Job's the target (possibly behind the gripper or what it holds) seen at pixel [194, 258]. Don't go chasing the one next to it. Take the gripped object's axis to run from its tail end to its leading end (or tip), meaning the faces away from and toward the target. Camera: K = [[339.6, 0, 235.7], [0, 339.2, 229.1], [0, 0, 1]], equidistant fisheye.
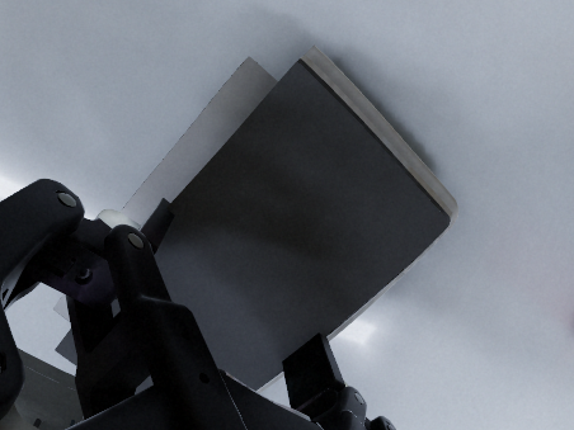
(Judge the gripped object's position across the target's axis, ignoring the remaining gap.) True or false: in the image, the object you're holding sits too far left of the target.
False
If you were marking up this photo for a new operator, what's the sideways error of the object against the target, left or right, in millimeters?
Right, 27.9 mm
